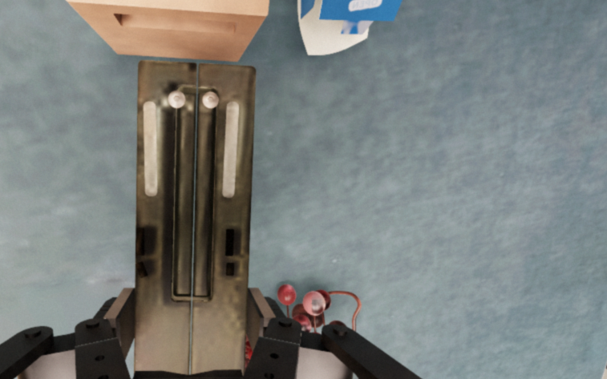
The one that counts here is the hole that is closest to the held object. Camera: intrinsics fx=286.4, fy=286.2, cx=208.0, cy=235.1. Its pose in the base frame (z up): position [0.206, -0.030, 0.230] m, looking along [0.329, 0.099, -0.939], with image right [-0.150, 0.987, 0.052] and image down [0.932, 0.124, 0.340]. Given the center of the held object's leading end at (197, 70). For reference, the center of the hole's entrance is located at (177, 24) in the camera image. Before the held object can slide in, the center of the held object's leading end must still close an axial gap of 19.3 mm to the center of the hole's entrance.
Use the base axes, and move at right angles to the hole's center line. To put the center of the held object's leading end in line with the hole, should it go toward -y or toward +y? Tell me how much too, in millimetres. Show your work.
Move to the right ≈ -10.0 mm, along [-0.11, 0.99, -0.02]
Move away from the viewer ≈ 2.8 mm, along [0.00, -0.02, -1.00]
y: -10.0 × 0.99 + 2.8 × -0.02 = -10.0 mm
Answer: -y, 10.0 mm
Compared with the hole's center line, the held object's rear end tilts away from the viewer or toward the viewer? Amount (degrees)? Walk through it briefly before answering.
If it were straight, the held object would be seen about 80° from end-on
It's seen about 64° from end-on
Its rear end leans 80 - 64 = 16° toward the viewer, so its leading end points away from the viewer
Answer: Toward, 16°
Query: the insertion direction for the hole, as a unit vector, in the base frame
[-0.99, -0.11, 0.00]
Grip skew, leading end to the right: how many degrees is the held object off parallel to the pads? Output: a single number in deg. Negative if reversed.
1
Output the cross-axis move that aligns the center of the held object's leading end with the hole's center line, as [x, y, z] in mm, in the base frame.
[1.1, -10.0, -2.6]
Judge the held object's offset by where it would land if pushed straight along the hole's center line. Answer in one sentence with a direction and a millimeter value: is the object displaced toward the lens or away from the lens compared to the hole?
It is displaced 2.8 mm toward the lens.
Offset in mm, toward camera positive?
2.8 mm
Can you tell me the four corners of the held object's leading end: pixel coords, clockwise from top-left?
(137, 58), (256, 65), (250, 81), (143, 75)
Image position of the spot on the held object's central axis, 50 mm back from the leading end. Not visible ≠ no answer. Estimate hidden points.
(195, 173)
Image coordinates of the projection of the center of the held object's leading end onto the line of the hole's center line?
(177, 70)
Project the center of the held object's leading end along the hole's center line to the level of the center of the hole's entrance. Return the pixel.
(198, 24)
